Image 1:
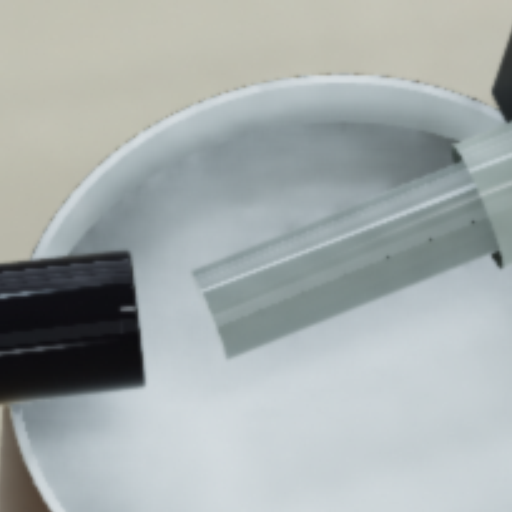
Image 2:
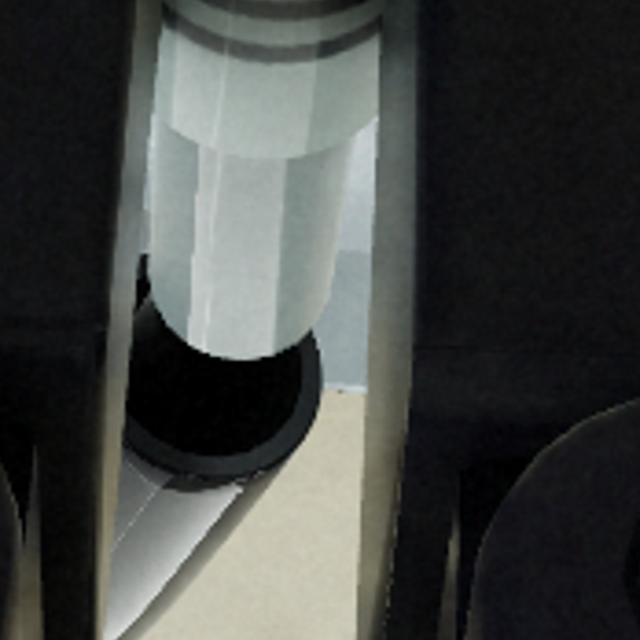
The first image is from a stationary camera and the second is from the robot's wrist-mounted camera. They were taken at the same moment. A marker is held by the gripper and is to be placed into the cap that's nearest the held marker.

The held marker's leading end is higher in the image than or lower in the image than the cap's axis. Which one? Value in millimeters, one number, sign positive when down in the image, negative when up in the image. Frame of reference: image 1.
0.5
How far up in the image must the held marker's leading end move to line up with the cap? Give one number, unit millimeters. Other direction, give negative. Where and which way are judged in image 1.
0.5
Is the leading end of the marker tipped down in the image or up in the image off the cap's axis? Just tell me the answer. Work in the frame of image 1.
Down
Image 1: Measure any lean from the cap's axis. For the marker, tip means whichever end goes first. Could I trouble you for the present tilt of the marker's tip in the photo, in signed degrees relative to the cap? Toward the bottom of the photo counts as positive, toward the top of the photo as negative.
+15°
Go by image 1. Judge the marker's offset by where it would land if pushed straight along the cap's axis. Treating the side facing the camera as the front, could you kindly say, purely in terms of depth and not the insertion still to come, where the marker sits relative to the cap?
Behind it
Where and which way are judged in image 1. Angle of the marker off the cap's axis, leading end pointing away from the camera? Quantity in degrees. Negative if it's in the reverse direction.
-2
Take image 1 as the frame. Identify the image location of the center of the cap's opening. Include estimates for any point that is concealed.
(138, 318)
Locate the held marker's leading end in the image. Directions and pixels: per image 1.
(209, 316)
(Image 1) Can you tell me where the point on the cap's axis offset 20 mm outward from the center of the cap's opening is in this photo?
(355, 293)
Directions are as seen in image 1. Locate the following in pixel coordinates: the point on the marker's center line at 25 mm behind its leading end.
(459, 214)
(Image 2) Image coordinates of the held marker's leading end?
(240, 271)
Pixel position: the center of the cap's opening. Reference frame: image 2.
(204, 358)
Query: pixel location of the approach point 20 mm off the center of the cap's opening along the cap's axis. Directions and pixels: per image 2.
(332, 174)
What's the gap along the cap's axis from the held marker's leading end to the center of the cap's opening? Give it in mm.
6.5 mm
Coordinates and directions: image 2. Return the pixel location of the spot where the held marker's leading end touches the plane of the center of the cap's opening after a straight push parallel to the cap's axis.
(202, 327)
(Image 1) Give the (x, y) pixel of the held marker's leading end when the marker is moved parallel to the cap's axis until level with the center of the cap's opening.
(139, 324)
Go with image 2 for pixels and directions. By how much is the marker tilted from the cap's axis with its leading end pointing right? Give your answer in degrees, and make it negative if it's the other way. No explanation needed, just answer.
15
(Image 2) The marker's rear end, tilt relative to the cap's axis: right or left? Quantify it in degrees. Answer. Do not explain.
Left, 15 degrees
